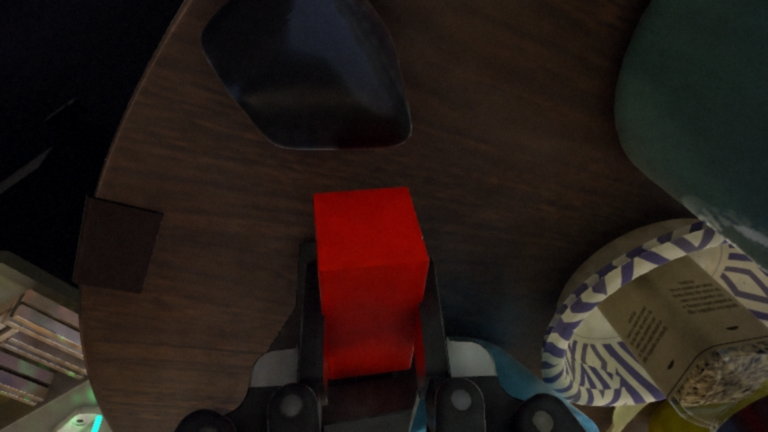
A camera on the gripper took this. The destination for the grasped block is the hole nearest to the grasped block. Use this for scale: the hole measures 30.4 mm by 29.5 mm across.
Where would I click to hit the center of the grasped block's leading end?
(364, 337)
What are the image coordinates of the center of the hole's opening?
(352, 345)
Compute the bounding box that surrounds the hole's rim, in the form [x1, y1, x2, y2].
[309, 309, 399, 388]
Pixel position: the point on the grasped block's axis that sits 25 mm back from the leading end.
(365, 297)
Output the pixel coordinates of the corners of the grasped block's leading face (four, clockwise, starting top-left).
(322, 307), (395, 299), (410, 370), (328, 381)
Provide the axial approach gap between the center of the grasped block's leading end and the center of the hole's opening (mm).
5 mm
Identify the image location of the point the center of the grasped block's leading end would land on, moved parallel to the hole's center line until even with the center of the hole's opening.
(364, 345)
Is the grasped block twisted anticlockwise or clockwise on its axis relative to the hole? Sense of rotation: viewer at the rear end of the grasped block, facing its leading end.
Clockwise
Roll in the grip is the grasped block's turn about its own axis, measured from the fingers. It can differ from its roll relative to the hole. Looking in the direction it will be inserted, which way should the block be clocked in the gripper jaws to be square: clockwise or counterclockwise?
Clockwise
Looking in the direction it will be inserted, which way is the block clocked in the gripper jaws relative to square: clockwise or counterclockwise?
Counterclockwise
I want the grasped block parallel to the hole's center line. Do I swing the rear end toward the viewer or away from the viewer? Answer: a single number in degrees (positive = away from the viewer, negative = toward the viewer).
6
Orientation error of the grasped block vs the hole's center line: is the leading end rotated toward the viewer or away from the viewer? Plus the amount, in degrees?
Away, 6°
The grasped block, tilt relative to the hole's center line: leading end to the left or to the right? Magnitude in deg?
Right, 1°
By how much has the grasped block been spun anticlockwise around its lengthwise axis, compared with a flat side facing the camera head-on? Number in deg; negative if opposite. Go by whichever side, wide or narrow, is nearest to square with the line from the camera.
9
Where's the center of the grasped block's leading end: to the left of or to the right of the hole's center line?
Right
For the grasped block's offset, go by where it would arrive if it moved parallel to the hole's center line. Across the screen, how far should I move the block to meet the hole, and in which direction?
5 mm to the left
